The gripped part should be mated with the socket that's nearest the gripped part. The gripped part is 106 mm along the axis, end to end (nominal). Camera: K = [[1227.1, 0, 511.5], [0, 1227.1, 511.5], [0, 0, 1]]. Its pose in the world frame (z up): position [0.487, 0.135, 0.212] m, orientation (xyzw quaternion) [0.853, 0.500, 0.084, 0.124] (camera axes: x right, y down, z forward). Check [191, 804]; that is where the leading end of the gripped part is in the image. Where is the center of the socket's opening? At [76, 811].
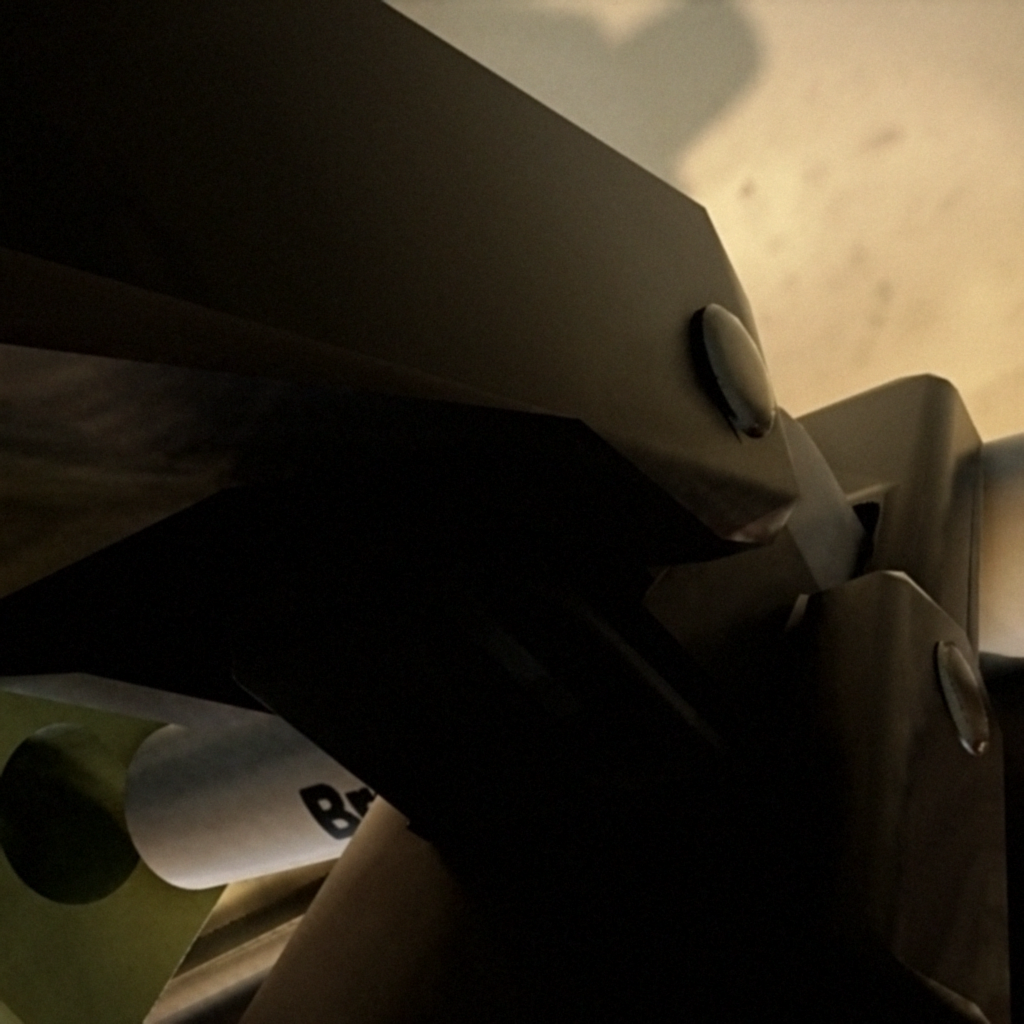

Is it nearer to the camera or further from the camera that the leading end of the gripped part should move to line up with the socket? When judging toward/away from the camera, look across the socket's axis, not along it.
Nearer

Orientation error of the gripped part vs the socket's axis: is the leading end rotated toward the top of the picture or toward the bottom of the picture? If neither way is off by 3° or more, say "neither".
neither

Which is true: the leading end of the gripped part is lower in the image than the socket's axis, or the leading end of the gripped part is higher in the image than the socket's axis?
Lower

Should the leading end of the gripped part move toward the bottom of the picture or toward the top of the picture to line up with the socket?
Up

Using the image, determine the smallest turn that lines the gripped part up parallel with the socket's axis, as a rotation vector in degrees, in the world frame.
[-1, 0, -1]

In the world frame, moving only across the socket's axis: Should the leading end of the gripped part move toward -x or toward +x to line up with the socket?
-x

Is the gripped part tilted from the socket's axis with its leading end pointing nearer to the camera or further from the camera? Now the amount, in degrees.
1.3° further

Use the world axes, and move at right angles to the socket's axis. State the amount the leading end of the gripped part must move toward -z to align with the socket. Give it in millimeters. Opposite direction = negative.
-5.5

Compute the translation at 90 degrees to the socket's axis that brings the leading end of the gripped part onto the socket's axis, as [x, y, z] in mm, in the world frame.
[-6.2, -2.3, 5.5]

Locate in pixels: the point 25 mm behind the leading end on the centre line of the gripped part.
[361, 752]

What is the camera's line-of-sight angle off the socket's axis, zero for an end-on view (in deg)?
38.6

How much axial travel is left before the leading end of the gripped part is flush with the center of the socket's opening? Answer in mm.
8.3 mm

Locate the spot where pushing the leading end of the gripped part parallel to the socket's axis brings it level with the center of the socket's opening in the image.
[140, 819]

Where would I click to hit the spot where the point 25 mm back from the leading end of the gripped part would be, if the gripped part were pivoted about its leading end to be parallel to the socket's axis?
[365, 752]
